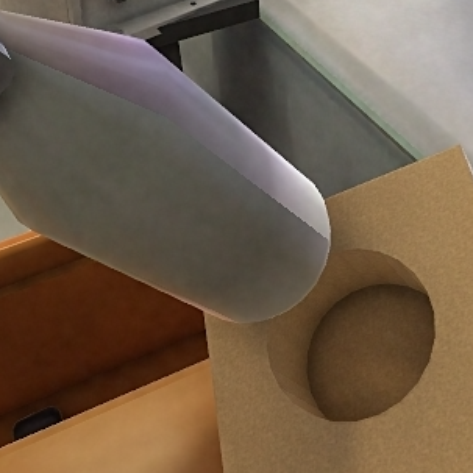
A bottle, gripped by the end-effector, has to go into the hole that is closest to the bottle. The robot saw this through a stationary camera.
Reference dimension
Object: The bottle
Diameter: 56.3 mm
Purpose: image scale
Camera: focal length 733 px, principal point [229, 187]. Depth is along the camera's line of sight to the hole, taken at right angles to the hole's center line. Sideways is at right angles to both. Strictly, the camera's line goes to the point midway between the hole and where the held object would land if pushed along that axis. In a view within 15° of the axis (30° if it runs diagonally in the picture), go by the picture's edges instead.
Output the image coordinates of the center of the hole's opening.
[346, 330]
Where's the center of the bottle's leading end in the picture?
[265, 249]
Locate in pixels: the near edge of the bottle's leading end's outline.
[313, 290]
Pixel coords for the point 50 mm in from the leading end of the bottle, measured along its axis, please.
[179, 193]
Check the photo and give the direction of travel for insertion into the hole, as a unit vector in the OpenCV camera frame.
[0.48, 0.45, 0.75]
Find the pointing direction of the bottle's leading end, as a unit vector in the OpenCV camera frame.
[0.55, 0.39, 0.74]
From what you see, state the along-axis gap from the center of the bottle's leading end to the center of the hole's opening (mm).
20 mm
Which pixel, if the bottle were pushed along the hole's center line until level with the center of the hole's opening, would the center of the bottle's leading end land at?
[289, 270]
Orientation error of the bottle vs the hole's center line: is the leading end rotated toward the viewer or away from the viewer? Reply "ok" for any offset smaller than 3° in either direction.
ok
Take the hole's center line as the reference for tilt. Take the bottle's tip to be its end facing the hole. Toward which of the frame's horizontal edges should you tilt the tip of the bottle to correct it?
Toward the bottom edge
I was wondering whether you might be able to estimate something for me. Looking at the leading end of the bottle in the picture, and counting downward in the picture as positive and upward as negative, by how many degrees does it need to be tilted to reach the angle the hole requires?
+5°
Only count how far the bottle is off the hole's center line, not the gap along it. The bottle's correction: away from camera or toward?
Toward the camera.
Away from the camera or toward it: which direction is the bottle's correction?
Toward the camera.
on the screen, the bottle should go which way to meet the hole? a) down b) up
a
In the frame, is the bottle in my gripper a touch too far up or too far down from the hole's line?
up
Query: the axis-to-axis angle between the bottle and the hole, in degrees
5°
